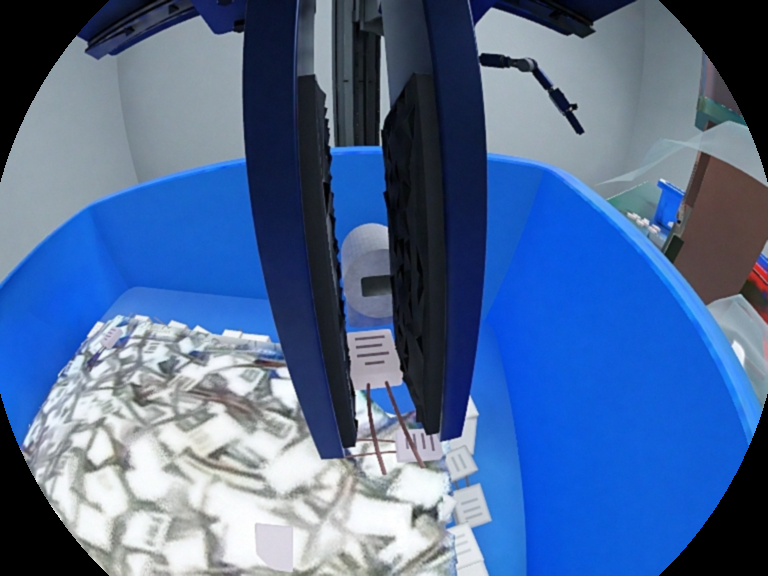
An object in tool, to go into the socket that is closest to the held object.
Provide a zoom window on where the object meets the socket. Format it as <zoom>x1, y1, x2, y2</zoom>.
<zoom>210, 200, 510, 500</zoom>
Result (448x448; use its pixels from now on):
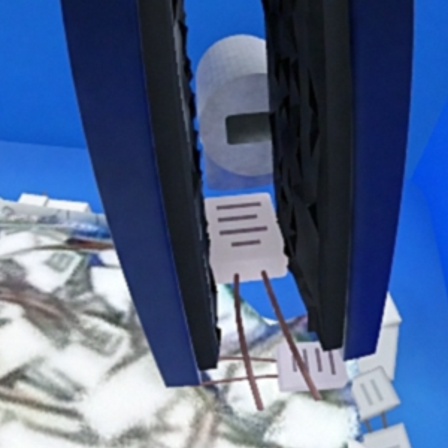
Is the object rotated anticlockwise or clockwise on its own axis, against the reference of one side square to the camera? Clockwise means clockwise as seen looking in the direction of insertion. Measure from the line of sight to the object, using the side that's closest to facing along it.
clockwise
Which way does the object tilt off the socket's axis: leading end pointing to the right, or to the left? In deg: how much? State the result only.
0 degrees
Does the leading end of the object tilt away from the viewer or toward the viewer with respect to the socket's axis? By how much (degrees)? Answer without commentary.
toward, 1 degree
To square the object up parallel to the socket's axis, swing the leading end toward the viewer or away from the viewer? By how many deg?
away, 1 degree
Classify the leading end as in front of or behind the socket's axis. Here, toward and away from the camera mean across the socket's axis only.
behind
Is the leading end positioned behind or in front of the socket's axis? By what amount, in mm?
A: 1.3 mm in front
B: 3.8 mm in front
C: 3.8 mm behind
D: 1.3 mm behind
D
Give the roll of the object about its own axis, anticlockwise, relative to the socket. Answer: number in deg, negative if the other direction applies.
-1
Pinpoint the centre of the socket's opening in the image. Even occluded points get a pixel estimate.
(257, 127)
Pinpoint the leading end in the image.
(236, 204)
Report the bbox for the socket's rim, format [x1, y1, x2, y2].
[224, 109, 288, 145]
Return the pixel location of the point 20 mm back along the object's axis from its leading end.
(256, 303)
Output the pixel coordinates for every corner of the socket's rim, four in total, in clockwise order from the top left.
(224, 115), (288, 109), (288, 139), (227, 145)
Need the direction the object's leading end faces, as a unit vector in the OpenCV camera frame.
[-0.16, -0.48, 0.86]
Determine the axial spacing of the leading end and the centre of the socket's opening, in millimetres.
21.0 mm
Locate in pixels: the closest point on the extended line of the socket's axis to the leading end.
(277, 187)
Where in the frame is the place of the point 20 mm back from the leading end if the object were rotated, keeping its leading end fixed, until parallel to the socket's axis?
(255, 301)
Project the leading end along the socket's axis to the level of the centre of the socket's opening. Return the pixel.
(225, 141)
